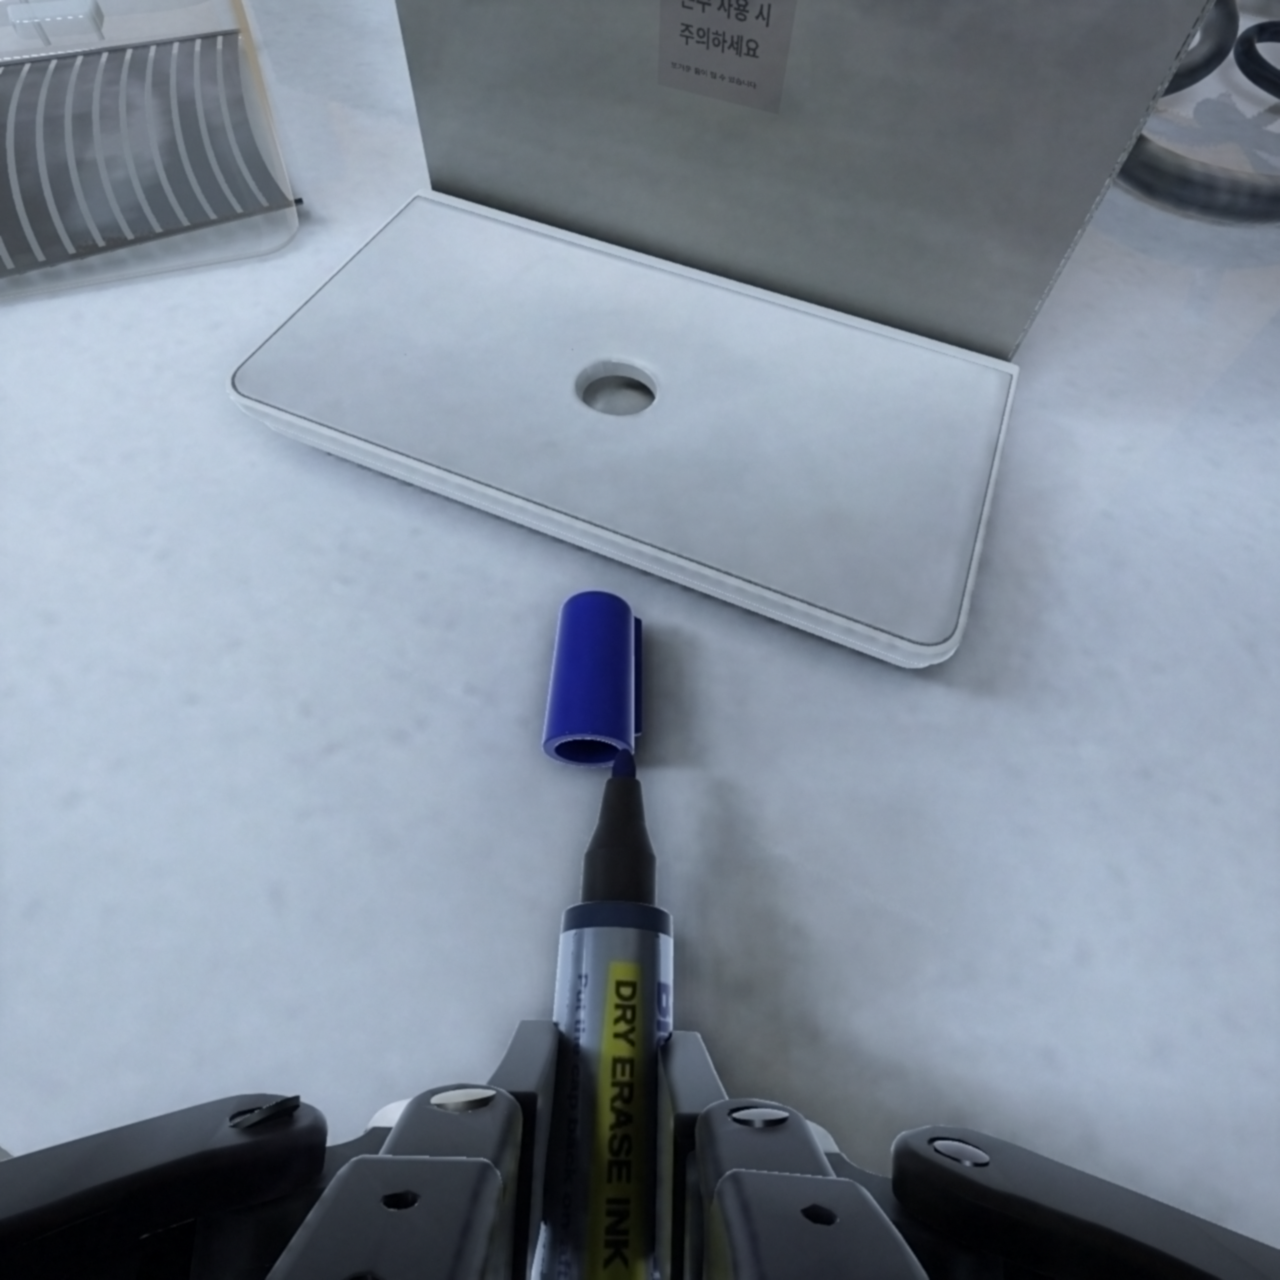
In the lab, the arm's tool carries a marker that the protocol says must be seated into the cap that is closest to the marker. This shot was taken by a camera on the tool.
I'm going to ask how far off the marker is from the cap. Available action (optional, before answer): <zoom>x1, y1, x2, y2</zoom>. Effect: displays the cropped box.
<zoom>510, 610, 740, 840</zoom>
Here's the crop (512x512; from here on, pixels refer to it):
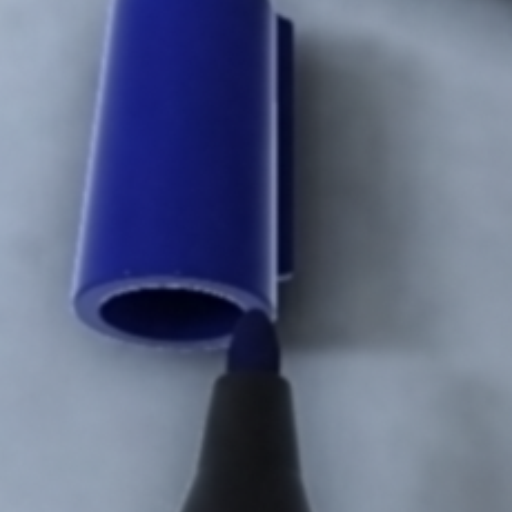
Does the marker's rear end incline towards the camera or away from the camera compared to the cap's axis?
towards
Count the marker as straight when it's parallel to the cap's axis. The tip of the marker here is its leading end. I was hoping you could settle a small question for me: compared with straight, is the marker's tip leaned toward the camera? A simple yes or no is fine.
No
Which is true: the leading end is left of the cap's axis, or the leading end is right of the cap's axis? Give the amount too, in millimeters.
7.2 mm right
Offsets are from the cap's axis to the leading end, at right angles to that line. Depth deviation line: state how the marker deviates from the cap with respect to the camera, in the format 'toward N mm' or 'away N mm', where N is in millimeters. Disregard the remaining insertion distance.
toward 9.4 mm
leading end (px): [255, 308]
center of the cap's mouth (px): [173, 314]
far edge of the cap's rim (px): [173, 341]
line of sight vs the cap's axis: 69°
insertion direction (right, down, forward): [0.03, -0.87, 0.50]
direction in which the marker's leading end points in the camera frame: [0.03, -0.84, 0.54]
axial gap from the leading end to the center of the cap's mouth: 2.8 mm
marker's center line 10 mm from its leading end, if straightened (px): [251, 422]
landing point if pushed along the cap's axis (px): [257, 278]
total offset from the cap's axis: 11.8 mm
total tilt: 3°
